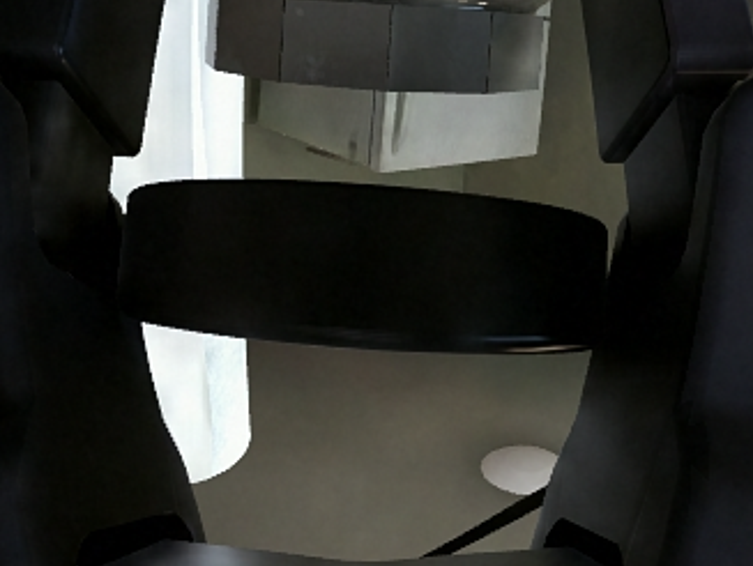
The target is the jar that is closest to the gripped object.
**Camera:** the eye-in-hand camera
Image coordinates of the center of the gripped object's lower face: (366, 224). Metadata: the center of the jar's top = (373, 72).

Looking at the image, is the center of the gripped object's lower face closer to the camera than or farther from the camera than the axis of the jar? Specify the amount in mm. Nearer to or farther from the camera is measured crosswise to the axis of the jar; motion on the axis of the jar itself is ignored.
Can't tell exactly from this view: somewhere between 29.0 mm closer and 15.0 mm closer. A closer look or another angle would help.
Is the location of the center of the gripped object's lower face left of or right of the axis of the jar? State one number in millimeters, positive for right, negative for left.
0.3
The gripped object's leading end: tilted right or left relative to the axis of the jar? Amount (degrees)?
0 degrees
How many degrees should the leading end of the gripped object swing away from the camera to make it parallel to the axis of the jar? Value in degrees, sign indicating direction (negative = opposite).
-23
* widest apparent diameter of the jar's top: 333 px
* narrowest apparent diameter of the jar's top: 30 px
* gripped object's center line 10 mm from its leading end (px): (359, 329)
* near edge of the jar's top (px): (371, 91)
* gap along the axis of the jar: 12.9 mm
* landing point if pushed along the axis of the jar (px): (375, 89)
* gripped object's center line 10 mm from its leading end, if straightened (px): (360, 320)
